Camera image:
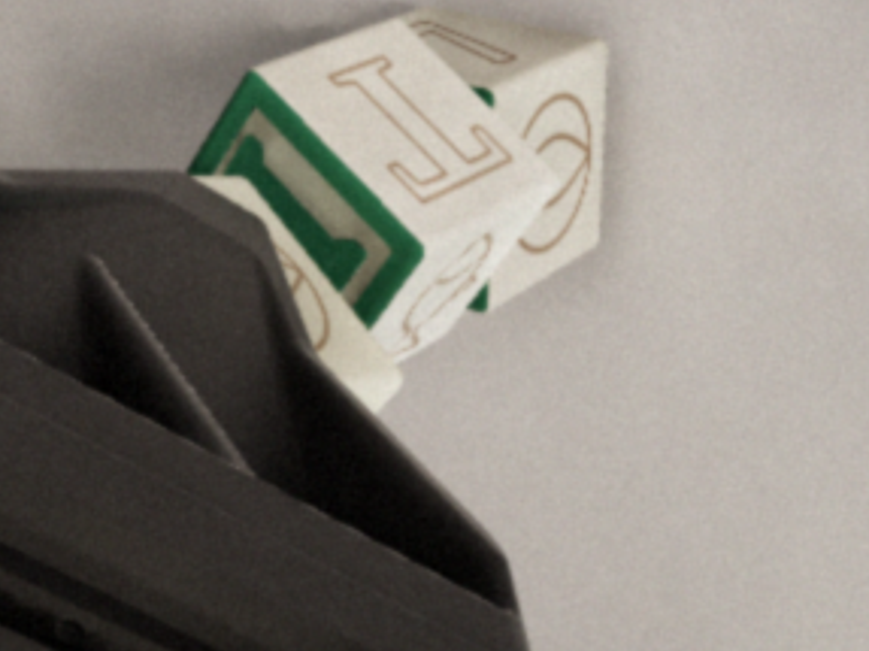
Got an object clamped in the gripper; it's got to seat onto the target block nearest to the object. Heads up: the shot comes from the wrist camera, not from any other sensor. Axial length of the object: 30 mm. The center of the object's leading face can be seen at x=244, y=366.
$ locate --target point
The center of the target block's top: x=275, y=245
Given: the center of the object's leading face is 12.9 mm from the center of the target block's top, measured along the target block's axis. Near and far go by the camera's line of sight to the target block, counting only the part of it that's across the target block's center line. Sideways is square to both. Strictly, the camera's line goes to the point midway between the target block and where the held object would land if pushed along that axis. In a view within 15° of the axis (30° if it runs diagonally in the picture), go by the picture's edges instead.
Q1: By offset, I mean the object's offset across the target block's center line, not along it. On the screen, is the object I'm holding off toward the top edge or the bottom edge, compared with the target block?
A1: bottom

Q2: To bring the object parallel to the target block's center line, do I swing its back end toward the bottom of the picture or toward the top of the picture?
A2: down

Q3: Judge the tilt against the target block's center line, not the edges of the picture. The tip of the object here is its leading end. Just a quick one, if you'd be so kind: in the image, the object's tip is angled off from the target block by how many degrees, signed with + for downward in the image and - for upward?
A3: +13°

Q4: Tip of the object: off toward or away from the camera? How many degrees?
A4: Away, 12°

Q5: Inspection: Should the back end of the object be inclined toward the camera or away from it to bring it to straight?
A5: The back end should be inclined 12° away from the camera.
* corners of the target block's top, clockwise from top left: x=246, y=64, x=428, y=252, x=303, y=423, x=139, y=239
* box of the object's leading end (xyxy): [93, 171, 412, 566]
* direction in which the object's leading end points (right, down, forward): [0.56, 0.10, 0.82]
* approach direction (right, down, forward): [0.61, -0.19, 0.77]
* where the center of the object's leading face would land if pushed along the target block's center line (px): x=314, y=327
